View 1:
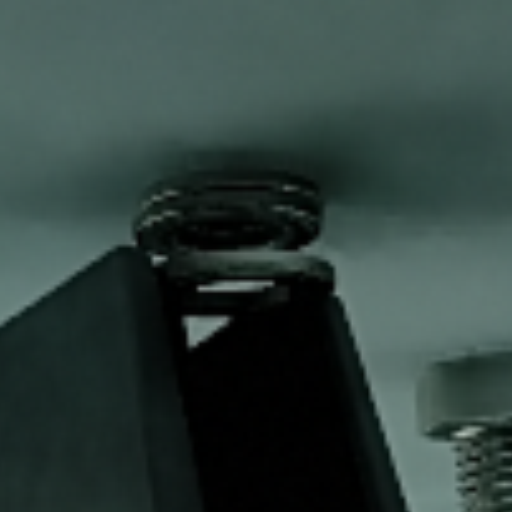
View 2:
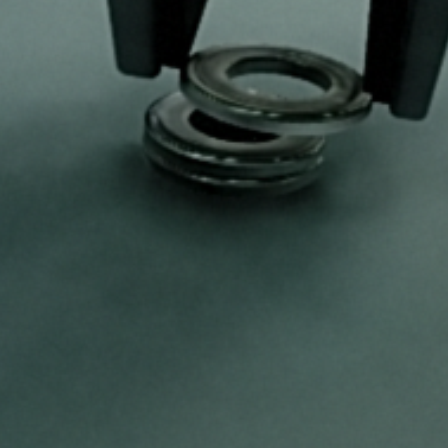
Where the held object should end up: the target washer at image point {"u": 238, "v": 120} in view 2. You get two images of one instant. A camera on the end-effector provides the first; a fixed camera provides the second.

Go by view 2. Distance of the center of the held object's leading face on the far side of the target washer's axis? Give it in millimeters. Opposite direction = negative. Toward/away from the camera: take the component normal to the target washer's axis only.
-5.0

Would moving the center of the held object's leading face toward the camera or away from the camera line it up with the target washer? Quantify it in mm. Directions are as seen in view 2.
5.0 mm away

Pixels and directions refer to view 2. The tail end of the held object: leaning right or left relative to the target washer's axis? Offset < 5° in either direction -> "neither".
neither

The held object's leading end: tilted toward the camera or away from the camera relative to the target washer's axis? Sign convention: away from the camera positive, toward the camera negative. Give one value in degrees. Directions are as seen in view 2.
0
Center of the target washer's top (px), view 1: [228, 238]
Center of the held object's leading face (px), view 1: [235, 276]
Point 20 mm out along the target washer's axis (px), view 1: [236, 430]
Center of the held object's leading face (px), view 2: [278, 94]
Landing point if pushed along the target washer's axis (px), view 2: [273, 143]
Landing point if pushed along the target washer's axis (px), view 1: [232, 220]
